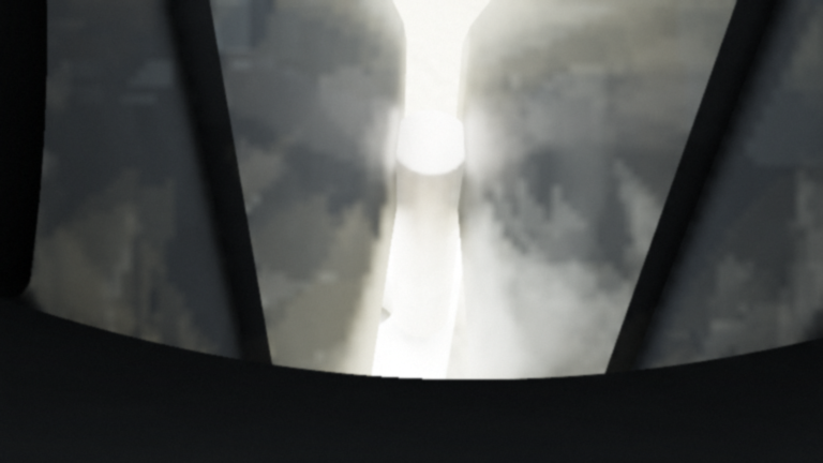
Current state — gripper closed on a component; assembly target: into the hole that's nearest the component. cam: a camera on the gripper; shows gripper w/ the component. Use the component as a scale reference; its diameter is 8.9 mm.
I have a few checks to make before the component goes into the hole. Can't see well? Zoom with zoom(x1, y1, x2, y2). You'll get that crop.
zoom(290, 180, 550, 440)
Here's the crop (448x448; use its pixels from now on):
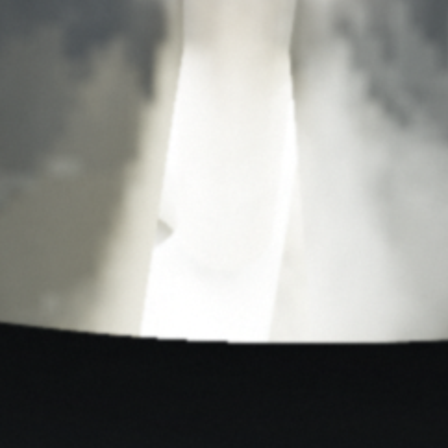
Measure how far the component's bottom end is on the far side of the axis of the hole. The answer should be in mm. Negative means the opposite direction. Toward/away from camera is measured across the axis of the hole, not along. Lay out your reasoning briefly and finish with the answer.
Leading end at [225, 227], hole at [131, 201]
Gap along the axis ≈ 3.6 mm
Pushed straight in, it lands at [224, 241]
Its miss has a component of 40.7 px towards the camera
Scale that way ≈ 9.7 px/mm
Offset = 40.7 / 9.7 = 4.2 mm
Final answer: -4.2
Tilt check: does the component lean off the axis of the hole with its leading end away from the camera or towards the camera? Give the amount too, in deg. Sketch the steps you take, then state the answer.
If it were straight, the component would be seen about 23° from end-on
It's seen about 23° from end-on
Its top leans 23 - 23 = 0°
Final answer: 0°
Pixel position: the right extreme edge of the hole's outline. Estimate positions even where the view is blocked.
[185, 201]
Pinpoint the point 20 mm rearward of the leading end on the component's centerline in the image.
[231, 128]
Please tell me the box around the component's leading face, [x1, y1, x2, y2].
[177, 183, 273, 271]
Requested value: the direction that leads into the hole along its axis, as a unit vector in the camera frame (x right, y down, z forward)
[-0.02, 0.47, 0.88]
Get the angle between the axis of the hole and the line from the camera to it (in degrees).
24
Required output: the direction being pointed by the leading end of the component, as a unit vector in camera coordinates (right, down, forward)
[-0.01, 0.48, 0.88]
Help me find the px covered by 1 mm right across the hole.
10.5
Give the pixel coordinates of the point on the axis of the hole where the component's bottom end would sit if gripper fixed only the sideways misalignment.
[130, 186]
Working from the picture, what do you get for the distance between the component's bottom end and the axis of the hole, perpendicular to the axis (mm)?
9.8
